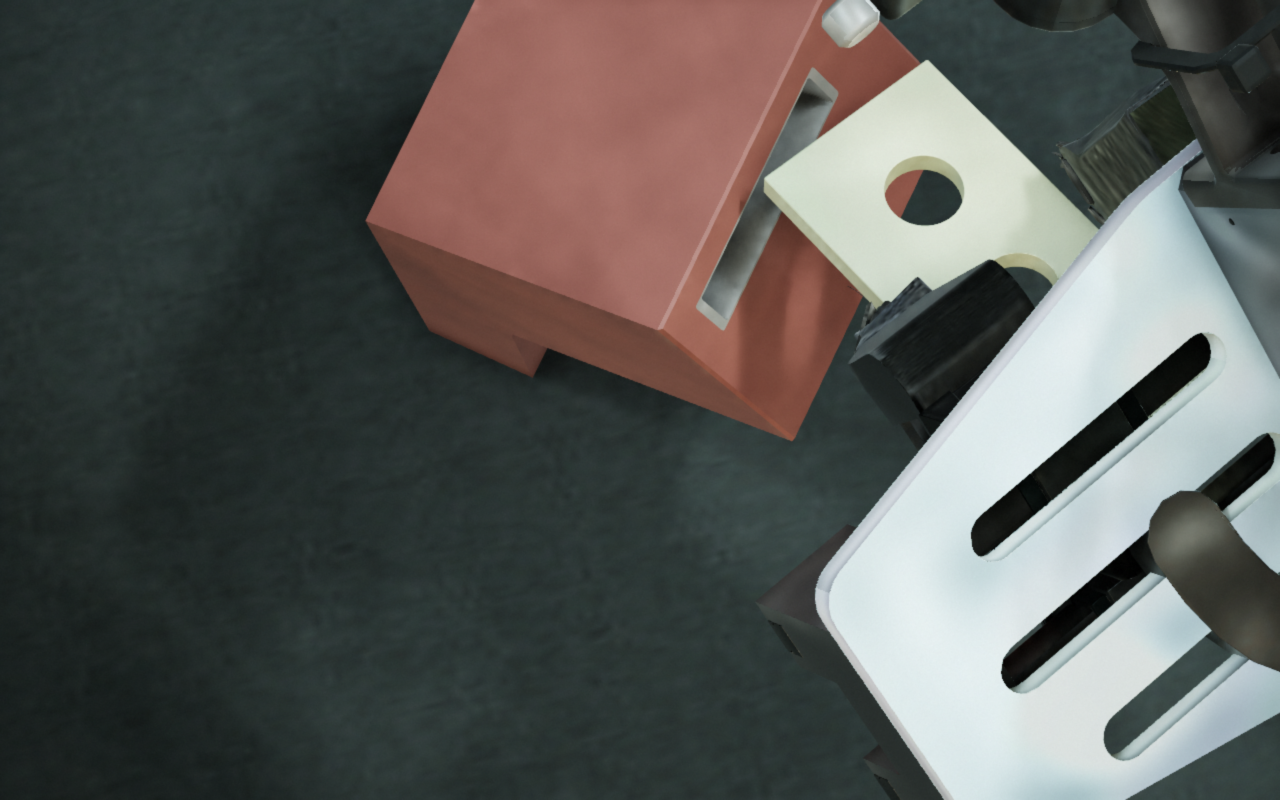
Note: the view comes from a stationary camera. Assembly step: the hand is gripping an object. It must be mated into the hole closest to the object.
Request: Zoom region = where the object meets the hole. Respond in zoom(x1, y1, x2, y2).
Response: zoom(610, 0, 1150, 540)
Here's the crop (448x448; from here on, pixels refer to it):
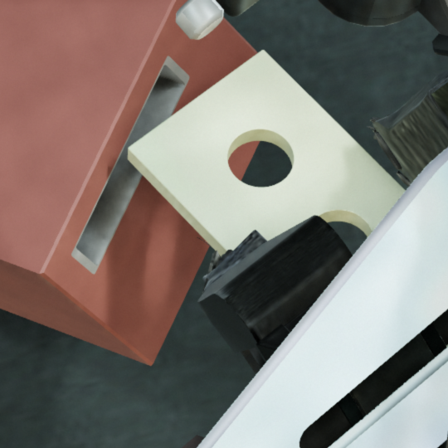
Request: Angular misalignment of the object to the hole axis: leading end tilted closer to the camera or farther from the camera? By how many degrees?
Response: Closer, 7°
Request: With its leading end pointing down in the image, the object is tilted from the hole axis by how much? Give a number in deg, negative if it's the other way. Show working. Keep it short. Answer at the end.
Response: Leading end at [195, 103]
20 mm back along its center line: [273, 183]
If it were straight, that would be at [293, 136]
The difference has a component of 50.7 px down in the image
At about 6.02 px/mm, that's 50.7 / 6.02 = 8.4 mm
Its rear end leans asin(8.4 / 20) = 25° that way, so its leading end points up in the image
Final answer: -25
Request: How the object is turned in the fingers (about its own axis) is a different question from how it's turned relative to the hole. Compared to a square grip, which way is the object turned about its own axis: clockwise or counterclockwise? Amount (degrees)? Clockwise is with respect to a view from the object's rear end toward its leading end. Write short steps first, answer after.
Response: Across its leading end, its midline runs from [126, 153] to [262, 54]
Square in the fingers, that would run from [127, 155] to [262, 51]
So it's rolled about 3° clockwise
Final answer: Clockwise, 3°
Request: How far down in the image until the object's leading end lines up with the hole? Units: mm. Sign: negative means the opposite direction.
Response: 13.4
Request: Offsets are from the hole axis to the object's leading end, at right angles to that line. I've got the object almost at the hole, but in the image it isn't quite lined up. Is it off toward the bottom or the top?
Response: top
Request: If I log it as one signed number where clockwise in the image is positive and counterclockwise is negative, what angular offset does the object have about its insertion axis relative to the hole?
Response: 20°
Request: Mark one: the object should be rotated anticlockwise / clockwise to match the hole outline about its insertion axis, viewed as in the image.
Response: anticlockwise
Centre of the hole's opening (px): [131, 165]
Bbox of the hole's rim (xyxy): [75, 63, 185, 266]
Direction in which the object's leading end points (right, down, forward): [-0.64, -0.69, 0.35]
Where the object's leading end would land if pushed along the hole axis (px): [154, 89]
